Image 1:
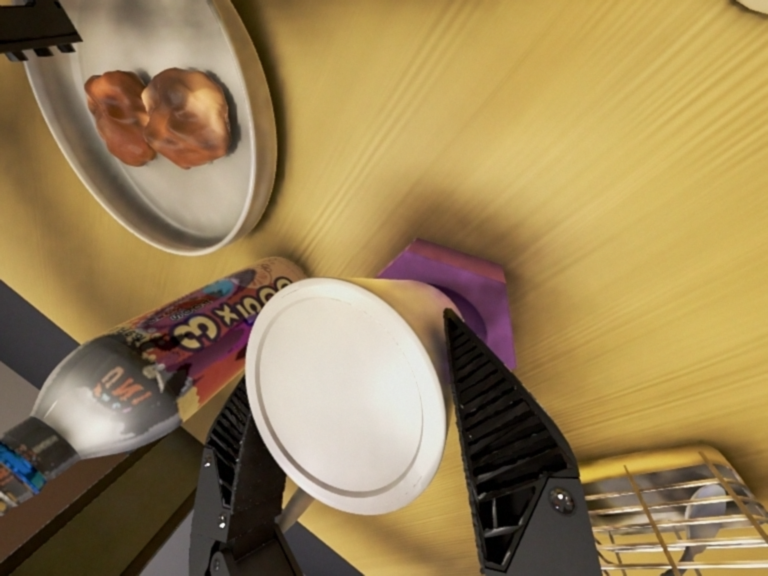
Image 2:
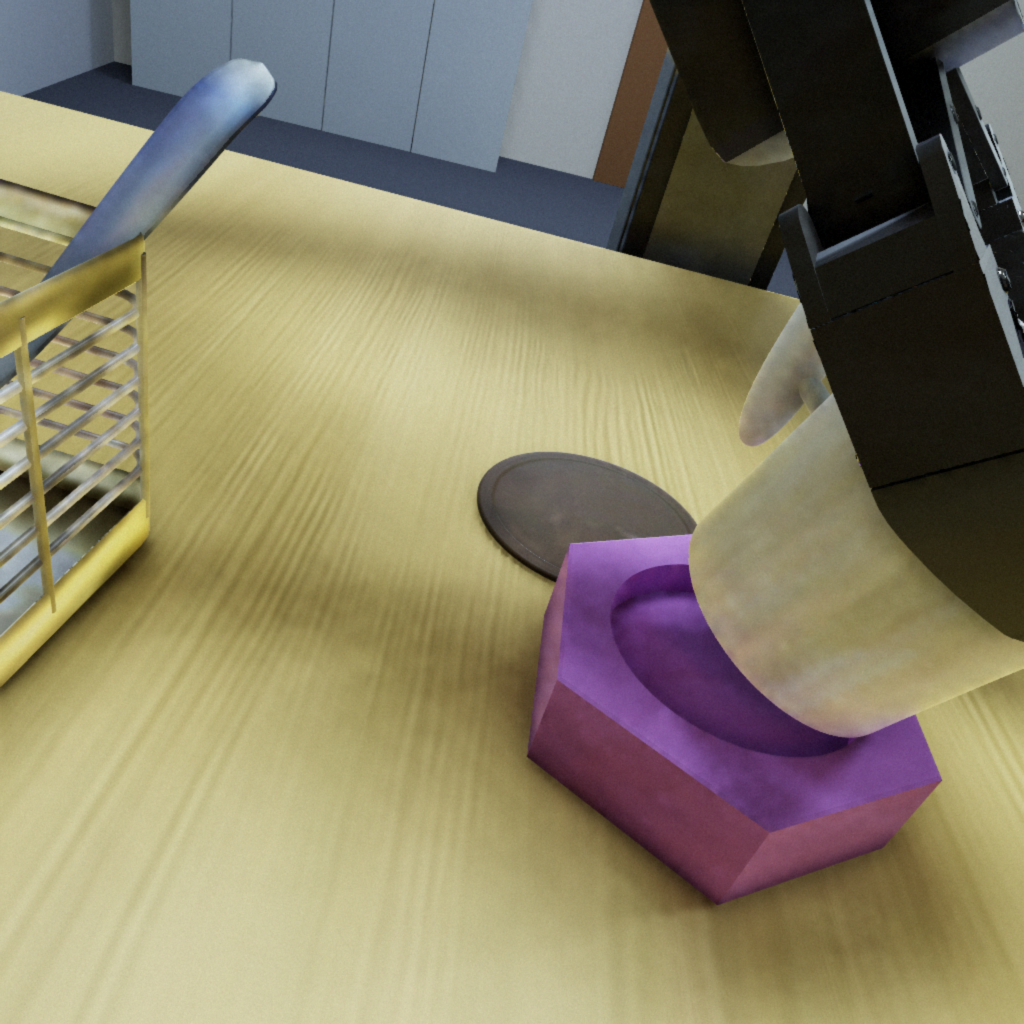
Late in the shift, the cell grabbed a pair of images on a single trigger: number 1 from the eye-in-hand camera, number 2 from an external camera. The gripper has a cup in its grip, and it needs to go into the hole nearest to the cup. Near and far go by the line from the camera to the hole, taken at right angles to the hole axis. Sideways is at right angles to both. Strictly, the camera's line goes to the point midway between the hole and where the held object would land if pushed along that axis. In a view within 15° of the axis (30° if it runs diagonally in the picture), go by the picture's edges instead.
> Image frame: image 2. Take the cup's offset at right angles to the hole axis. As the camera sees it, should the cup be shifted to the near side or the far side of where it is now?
the near side
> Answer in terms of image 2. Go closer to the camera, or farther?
Closer.
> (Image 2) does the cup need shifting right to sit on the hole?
no
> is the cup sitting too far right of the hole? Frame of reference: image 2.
yes
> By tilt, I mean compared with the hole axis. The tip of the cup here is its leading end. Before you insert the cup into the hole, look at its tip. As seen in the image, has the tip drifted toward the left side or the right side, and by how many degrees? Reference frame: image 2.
The left side, 20 degrees
